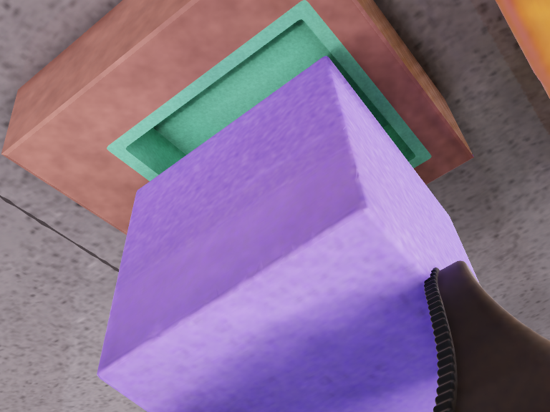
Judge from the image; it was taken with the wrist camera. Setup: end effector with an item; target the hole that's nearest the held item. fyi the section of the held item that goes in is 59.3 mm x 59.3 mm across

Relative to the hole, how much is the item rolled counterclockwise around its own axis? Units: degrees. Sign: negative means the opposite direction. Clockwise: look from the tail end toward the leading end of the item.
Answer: -0.6
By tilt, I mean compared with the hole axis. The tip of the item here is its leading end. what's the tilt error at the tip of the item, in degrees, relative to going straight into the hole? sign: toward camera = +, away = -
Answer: -10.6°
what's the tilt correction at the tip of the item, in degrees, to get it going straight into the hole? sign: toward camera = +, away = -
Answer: +10.6°
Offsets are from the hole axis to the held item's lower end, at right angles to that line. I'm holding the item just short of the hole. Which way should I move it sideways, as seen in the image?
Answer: Left.
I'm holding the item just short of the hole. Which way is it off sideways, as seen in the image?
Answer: Right.
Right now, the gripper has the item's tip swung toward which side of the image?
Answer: Right
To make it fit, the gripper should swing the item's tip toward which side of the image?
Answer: Left
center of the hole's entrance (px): (276, 152)
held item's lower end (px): (297, 203)
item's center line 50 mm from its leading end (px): (316, 348)
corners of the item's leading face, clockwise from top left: (134, 190), (325, 52), (451, 216), (276, 318)
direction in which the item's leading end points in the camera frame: [-0.05, -0.58, 0.81]
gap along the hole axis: 21.7 mm
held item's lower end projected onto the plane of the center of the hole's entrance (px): (286, 149)
